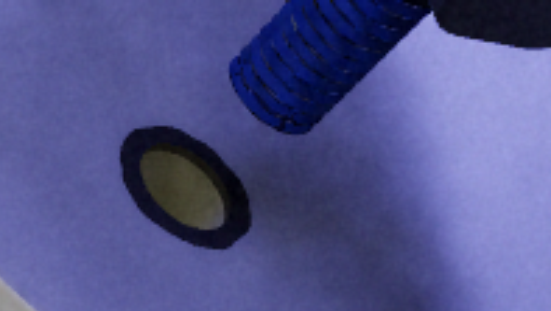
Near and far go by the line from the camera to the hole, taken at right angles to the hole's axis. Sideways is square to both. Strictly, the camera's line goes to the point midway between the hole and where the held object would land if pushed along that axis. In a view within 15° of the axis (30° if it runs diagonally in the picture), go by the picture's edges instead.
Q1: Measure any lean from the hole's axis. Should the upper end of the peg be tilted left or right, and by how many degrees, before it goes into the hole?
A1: Left, 3 degrees
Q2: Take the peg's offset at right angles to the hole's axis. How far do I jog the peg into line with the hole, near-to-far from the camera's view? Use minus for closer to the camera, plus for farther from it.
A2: +1.6 mm
